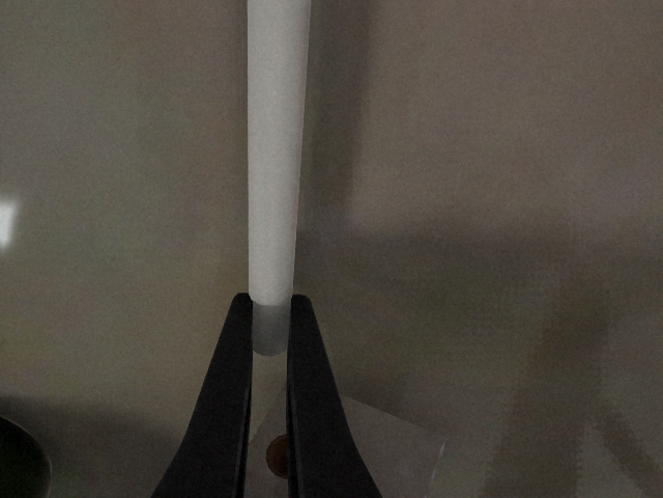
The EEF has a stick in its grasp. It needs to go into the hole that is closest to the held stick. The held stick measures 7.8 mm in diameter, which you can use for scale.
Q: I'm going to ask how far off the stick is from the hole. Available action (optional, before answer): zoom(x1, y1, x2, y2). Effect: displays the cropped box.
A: zoom(110, 198, 410, 498)
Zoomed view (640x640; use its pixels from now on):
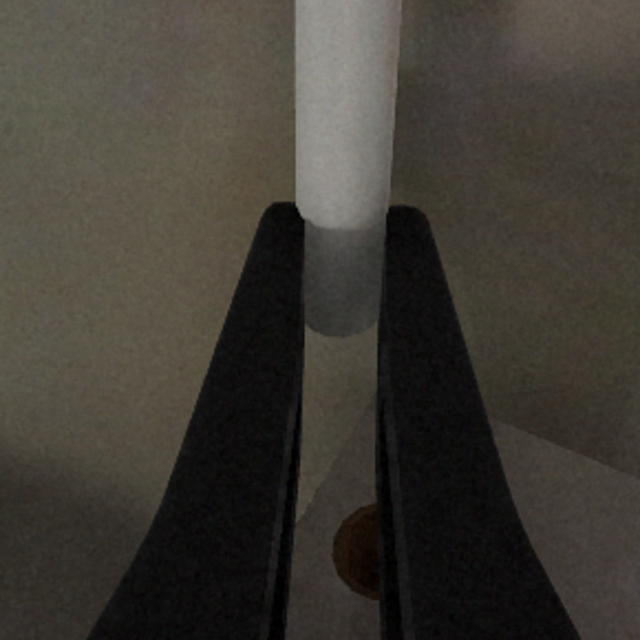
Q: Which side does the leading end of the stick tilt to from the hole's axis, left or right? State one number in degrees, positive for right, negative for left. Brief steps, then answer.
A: Leading end at [339, 307]
30 mm back along its center line: [347, 65]
If it were straight, that would be at [342, 65]
The difference has a component of 4.3 px right
At about 12.93 px/mm, that's 4.3 / 12.93 = 0.3 mm
Its back end leans asin(0.3 / 30) = 1° that way, so its leading end points left
Answer: -1
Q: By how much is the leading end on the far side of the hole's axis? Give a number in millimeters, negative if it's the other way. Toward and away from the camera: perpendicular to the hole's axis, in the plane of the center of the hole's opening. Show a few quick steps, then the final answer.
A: Leading end at [339, 307], hole at [385, 550]
Gap along the axis ≈ 38.5 mm
Pushed straight in, it lands at [337, 523]
Its miss has a component of 25.9 px farther from the camera
Scale that way ≈ 8.26 px/mm
Offset = 25.9 / 8.26 = 3.1 mm
Answer: 3.1
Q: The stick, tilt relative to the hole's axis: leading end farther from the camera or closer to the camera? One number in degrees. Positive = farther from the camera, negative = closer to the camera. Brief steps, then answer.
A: Leading end at [339, 307]
30 mm back along its center line: [347, 65]
If it were straight, that would be at [342, 65]
The difference has a component of 0.3 px closer to the camera
At about 8.62 px/mm, that's 0.3 / 8.62 = 0.0 mm
Its back end leans asin(0.0 / 30) = 0° that way
Answer: 0
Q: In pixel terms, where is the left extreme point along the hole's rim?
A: [340, 549]
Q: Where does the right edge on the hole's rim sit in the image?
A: [430, 550]
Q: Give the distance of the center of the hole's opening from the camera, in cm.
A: 16.0 cm
